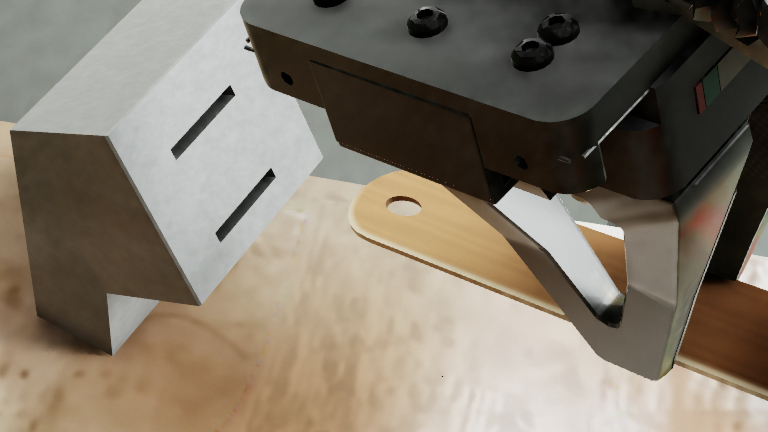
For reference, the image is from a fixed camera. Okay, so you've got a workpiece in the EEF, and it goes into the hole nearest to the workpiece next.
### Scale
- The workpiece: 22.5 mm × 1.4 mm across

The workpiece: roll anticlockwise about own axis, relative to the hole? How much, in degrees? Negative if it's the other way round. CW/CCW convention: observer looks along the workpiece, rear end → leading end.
1
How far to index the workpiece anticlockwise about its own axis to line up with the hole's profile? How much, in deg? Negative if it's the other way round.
-1
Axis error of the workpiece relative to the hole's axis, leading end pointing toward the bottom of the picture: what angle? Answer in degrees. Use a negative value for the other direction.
-12
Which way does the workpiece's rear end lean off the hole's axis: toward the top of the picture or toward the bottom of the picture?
down
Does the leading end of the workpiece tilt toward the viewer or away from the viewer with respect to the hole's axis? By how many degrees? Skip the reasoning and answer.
away, 3°
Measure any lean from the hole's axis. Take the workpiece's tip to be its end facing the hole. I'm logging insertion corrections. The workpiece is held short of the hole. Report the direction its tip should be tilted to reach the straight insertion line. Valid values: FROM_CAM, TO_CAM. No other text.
TO_CAM
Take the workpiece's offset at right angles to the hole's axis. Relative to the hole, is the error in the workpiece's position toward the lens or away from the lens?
Toward the lens
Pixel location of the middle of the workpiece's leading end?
[361, 192]
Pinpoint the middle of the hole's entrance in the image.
[246, 204]
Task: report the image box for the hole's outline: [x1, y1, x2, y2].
[215, 167, 276, 243]
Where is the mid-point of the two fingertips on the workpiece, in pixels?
[674, 316]
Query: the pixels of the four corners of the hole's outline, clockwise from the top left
[271, 167], [276, 177], [220, 243], [215, 233]
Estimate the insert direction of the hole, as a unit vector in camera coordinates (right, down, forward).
[-0.79, -0.07, 0.60]
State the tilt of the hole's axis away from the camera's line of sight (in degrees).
48°
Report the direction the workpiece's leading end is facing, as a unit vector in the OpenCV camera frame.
[-0.72, -0.28, 0.63]
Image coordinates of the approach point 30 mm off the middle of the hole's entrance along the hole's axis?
[345, 213]
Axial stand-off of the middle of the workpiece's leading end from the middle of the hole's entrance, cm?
3.55 cm
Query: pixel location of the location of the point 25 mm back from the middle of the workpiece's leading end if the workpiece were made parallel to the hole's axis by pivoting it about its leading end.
[453, 199]
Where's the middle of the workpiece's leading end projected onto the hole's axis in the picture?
[364, 215]
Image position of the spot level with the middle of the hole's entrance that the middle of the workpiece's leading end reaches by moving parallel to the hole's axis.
[242, 182]
